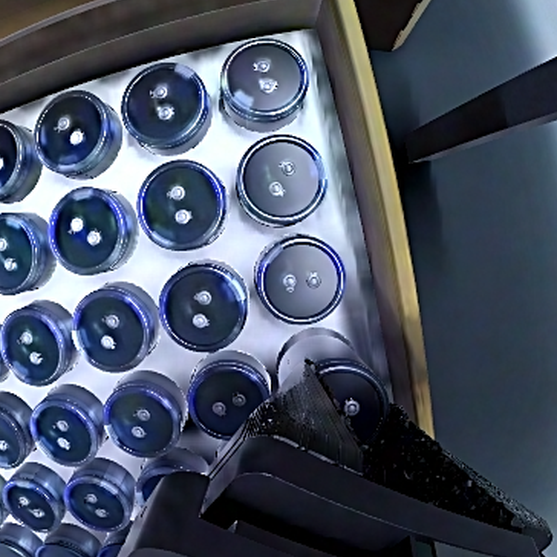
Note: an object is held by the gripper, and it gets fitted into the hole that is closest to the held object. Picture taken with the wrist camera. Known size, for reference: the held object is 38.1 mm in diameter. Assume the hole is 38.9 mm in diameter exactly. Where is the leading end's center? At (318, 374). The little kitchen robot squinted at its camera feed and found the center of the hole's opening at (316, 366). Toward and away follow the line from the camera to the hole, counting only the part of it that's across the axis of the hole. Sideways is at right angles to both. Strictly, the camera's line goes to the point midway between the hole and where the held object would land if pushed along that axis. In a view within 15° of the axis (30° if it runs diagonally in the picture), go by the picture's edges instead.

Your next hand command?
Swing the object's tail end 4° away from the camera, pivoting on its leading end. Shift the object 1 mm right. Then guide it straight in.
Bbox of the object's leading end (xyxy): [278, 334, 358, 411]
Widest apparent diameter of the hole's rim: 80 px
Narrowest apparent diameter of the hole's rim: 73 px
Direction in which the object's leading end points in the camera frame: [-0.14, -0.03, 0.99]
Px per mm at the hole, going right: 2.0
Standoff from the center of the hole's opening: 9 mm
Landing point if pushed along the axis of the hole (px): (315, 367)
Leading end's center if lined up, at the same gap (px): (320, 372)
